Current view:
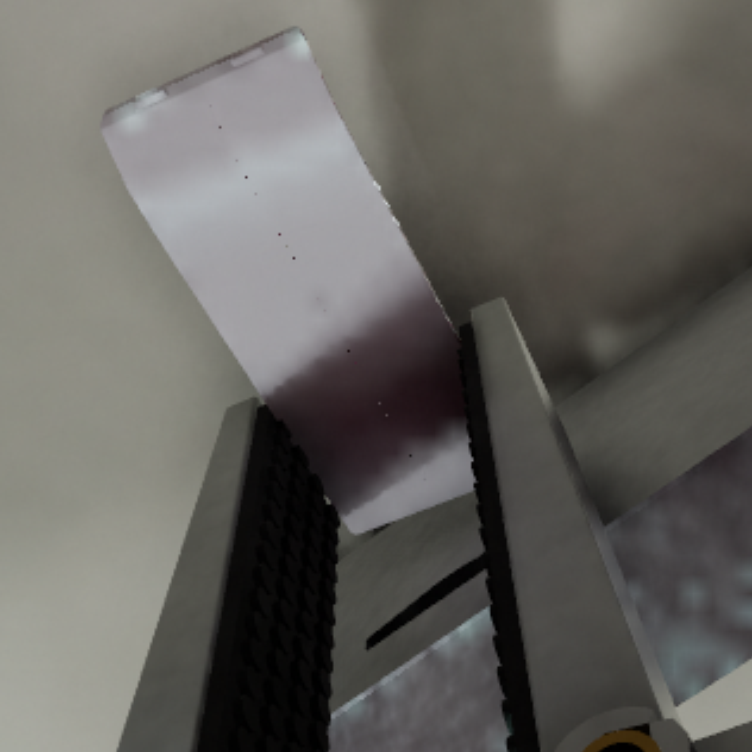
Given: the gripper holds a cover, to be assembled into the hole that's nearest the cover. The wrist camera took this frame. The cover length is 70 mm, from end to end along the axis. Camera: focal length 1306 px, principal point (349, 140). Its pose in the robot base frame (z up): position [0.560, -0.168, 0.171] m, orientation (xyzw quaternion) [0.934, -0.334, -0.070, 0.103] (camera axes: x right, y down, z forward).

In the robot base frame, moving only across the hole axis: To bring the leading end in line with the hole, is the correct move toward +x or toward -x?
-x

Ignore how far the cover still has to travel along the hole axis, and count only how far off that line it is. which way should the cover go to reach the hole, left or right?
left

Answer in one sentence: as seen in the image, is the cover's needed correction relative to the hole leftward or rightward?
Its needed correction is leftward.

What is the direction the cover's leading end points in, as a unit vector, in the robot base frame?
[-0.26, -0.93, -0.28]

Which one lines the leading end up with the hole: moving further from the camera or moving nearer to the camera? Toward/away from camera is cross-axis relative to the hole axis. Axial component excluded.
Nearer

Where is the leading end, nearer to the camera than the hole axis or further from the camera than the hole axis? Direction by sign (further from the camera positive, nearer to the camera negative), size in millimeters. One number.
12.0

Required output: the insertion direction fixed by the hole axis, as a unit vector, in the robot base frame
[0.00, -1.00, 0.00]

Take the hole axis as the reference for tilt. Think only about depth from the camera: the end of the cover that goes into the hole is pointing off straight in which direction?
Away from the camera

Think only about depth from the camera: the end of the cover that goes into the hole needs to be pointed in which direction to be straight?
Toward the camera

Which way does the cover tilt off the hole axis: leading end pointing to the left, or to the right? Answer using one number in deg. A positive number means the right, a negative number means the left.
-8

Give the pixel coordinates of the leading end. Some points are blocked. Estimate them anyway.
(439, 498)

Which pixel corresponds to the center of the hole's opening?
(446, 586)

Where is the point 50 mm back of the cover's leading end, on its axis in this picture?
(276, 215)

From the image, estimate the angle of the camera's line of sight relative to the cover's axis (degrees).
48°

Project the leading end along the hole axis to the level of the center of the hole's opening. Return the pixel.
(458, 520)

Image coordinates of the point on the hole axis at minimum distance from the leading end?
(425, 563)
